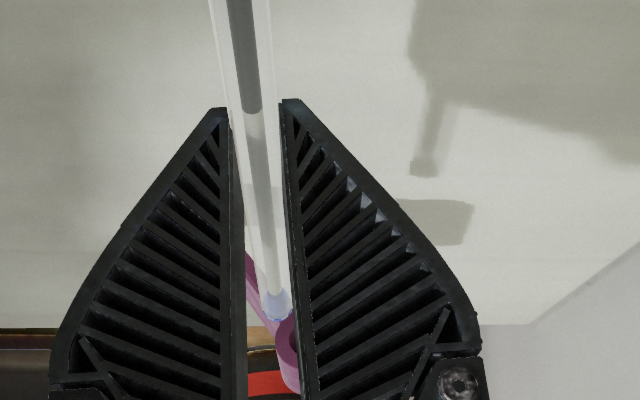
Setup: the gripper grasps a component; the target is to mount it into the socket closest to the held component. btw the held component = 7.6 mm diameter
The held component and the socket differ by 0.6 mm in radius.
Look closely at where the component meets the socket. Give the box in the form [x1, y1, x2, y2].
[210, 270, 330, 390]
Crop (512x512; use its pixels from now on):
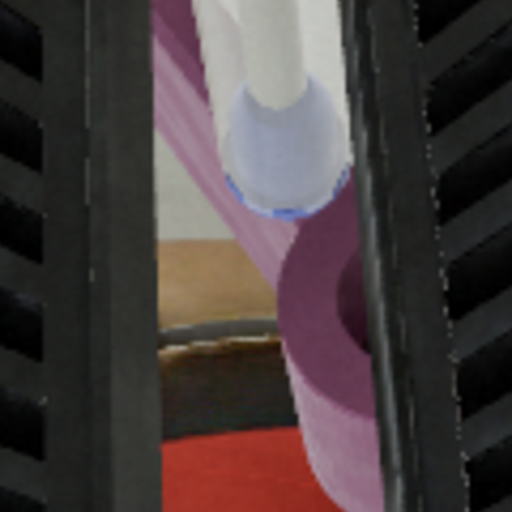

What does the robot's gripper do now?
Move the component 6 mm right and 3 mm to the near side. Then push it straight in.
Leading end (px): (287, 165)
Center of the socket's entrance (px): (405, 295)
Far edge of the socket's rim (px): (394, 229)
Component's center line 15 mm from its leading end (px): (275, 68)
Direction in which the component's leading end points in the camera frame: [0.00, 0.48, 0.88]
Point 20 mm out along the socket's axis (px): (394, 191)
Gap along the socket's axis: 19 mm
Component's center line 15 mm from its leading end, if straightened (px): (270, 72)
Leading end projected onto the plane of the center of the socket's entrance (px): (306, 263)
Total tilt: 1°
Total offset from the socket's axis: 7 mm
